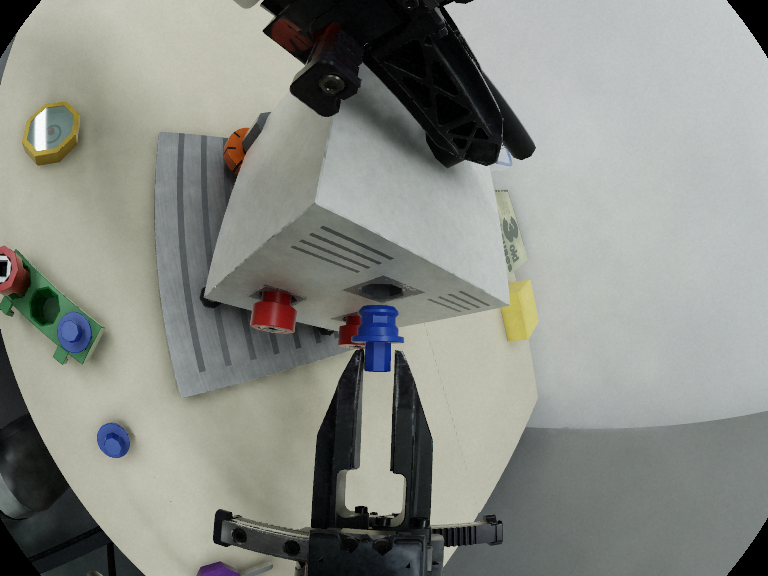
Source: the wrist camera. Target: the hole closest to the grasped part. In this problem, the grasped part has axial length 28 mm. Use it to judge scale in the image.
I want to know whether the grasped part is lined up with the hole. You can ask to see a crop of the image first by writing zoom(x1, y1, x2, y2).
zoom(330, 270, 460, 400)
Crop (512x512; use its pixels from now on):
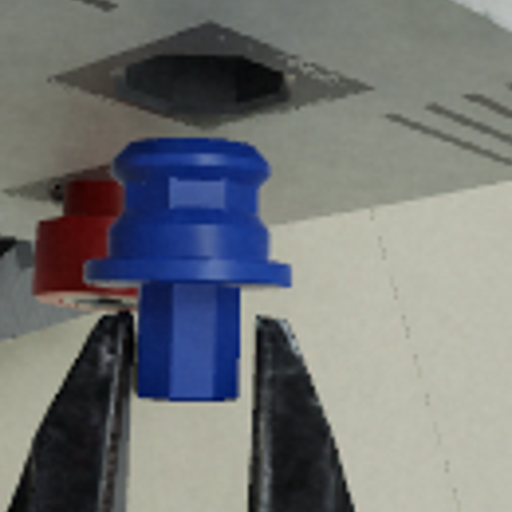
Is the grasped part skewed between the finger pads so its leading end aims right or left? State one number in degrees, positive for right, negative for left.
-1
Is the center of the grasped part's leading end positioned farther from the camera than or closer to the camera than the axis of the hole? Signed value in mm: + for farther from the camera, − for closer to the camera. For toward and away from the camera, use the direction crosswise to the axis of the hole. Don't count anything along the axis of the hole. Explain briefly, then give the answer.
Leading end at x=190, y=147, hole at x=201, y=83
Gap along the axis ≈ 8.3 mm
Pushed straight in, it lands at x=193, y=77
Its miss has a component of 5.8 px closer to the camera
Scale that way ≈ 2.87 px/mm
Offset = 5.8 / 2.87 = 2.0 mm
=> -2.0
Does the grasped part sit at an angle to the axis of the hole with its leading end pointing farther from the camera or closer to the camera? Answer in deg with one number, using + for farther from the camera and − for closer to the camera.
-7
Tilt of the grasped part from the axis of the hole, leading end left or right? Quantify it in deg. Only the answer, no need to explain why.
1° left
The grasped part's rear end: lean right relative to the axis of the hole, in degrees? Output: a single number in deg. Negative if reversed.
1
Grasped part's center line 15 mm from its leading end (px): x=188, y=281
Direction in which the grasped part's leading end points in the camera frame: [0.02, -0.98, 0.21]
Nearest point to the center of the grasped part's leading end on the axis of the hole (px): x=199, y=152
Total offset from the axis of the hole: 2.3 mm
